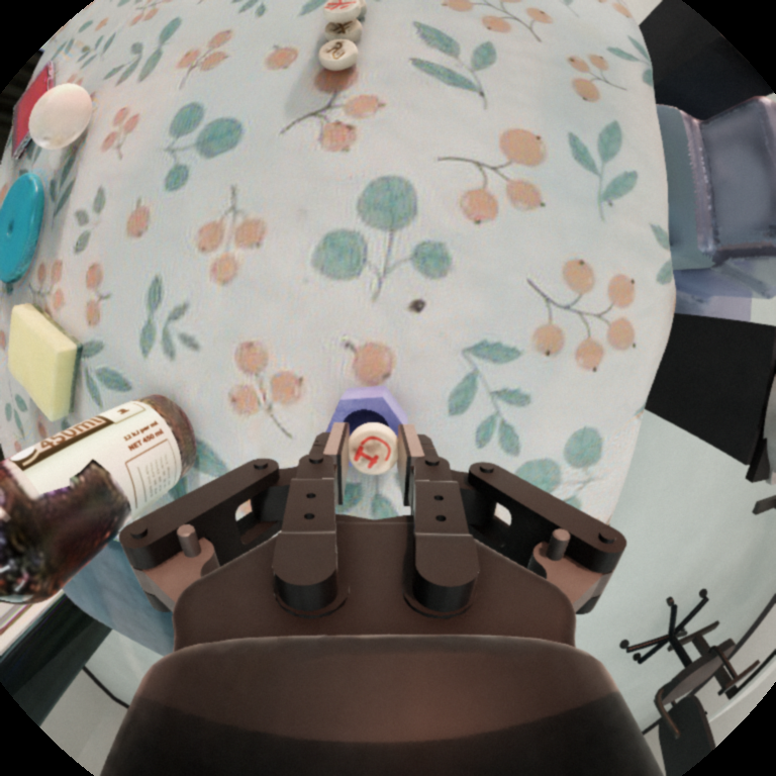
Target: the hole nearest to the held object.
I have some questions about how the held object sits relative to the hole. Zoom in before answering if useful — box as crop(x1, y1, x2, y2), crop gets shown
crop(300, 370, 440, 510)
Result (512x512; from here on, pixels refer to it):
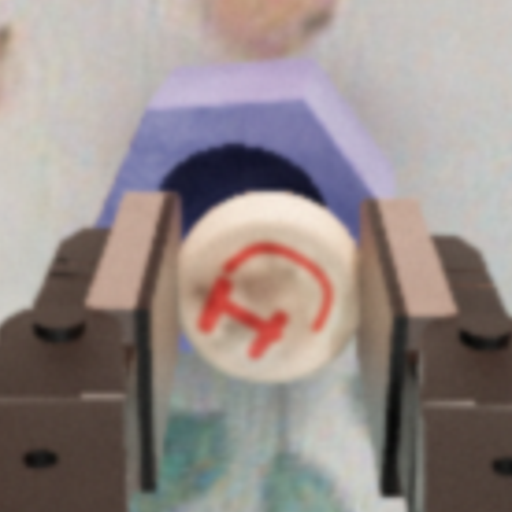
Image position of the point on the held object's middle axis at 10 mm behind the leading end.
(268, 304)
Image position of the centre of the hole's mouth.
(239, 231)
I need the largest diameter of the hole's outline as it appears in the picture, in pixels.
182 px
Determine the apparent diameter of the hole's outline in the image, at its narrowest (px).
166 px
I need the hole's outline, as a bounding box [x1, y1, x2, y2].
[149, 145, 330, 313]
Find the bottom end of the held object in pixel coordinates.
(269, 272)
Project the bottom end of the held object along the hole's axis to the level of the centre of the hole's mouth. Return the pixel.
(277, 237)
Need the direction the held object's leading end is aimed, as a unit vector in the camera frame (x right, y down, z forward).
[-0.03, -0.24, 0.97]
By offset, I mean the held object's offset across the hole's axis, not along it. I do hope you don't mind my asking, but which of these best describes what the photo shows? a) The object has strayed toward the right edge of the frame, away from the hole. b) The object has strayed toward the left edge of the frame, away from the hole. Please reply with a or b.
a
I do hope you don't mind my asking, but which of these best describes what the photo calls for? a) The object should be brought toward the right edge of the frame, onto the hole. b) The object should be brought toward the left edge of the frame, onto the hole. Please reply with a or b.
b
